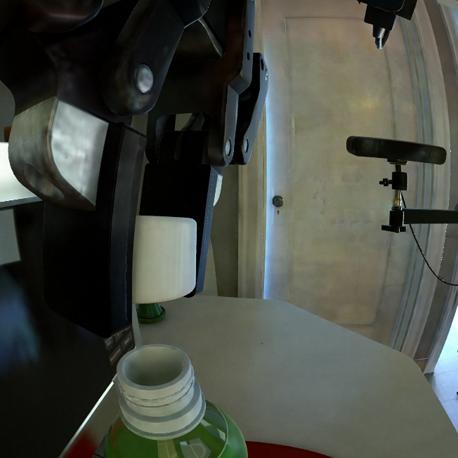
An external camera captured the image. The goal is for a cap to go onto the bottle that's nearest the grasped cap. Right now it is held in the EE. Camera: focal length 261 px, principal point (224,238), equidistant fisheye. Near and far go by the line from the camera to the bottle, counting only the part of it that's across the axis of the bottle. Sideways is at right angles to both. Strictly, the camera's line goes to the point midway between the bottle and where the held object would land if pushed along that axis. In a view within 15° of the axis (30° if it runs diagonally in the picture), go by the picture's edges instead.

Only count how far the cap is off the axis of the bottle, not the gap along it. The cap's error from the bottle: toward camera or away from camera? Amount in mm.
Toward camera, 8.7 mm.
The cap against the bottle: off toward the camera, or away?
toward the camera
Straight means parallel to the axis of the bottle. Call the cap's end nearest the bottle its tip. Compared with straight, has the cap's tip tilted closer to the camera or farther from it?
Closer to the camera.
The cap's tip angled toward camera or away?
toward
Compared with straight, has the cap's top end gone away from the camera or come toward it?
Away
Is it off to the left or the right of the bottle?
left
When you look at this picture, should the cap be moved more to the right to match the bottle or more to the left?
right
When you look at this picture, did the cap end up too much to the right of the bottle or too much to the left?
left
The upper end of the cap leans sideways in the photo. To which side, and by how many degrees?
Right, 6°
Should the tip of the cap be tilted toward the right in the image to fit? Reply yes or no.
yes
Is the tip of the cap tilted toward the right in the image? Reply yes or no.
no
